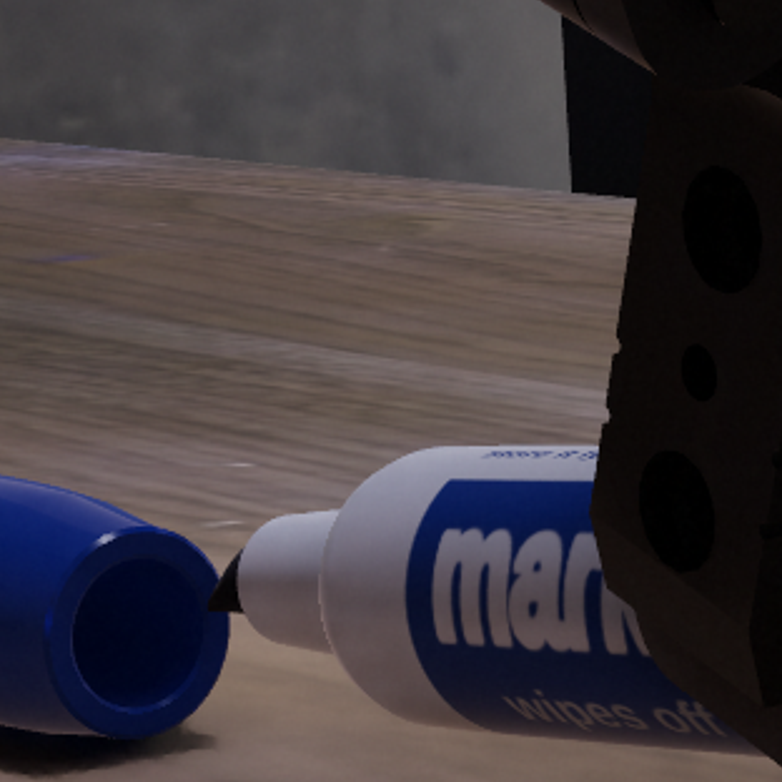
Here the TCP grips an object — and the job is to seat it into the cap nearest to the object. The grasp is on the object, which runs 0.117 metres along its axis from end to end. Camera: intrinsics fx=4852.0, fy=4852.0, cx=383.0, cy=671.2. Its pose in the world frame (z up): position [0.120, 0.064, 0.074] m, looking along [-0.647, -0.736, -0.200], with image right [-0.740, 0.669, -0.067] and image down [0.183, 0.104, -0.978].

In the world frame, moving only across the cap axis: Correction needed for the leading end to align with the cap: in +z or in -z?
-z
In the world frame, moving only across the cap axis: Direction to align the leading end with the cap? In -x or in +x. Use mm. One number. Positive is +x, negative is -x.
-0.2
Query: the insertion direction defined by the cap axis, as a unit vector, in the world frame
[-0.16, -0.99, 0.00]
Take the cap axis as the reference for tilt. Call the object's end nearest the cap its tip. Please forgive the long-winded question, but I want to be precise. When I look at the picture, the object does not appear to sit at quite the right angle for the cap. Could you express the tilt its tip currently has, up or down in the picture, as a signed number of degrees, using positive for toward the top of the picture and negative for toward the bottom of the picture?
-5°
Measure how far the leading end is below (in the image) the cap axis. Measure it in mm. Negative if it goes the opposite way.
-4.3
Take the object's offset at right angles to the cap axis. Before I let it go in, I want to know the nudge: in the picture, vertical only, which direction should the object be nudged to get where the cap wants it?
Down
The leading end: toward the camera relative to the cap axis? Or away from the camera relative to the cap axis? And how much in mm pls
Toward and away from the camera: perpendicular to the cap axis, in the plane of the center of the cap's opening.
Toward, 1.8 mm
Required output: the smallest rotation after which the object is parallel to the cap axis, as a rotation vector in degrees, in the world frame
[-5, 1, -1]
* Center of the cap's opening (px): (140, 633)
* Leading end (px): (216, 589)
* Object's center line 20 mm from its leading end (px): (376, 596)
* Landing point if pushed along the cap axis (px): (133, 570)
